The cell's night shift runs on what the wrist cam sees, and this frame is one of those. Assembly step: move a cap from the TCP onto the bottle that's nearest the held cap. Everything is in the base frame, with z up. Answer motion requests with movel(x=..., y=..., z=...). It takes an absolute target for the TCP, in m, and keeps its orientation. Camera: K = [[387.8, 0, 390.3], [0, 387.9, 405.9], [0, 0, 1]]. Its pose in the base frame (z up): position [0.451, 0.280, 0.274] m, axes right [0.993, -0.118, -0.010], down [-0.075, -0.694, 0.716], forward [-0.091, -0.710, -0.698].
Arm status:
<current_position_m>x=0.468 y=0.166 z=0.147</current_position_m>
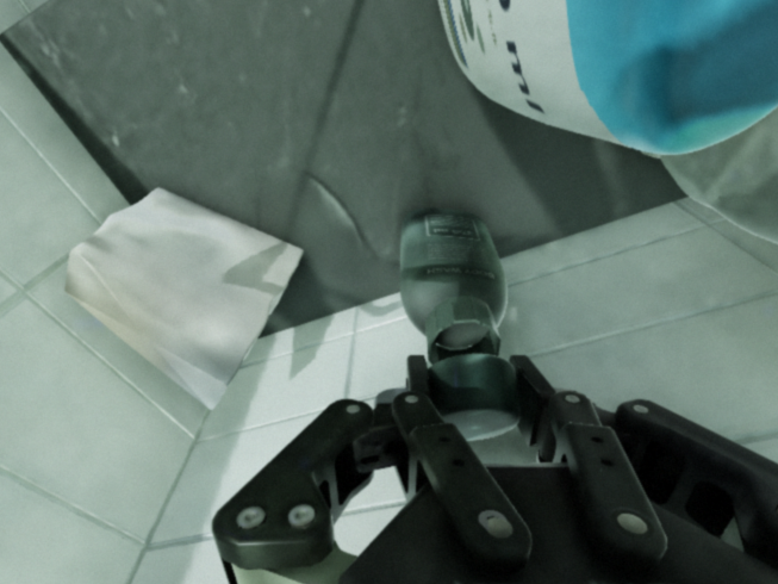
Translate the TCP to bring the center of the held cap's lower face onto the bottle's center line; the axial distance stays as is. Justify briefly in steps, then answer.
Now at x=0.468 y=0.166 z=0.147
Move by x=0.001 y=-0.002 z=0.000
x: 0.468 + 0.001 = 0.469
y: 0.166 - 0.002 = 0.164
z: 0.147 + 0.000 = 0.147
Final answer: movel(x=0.469, y=0.164, z=0.147)
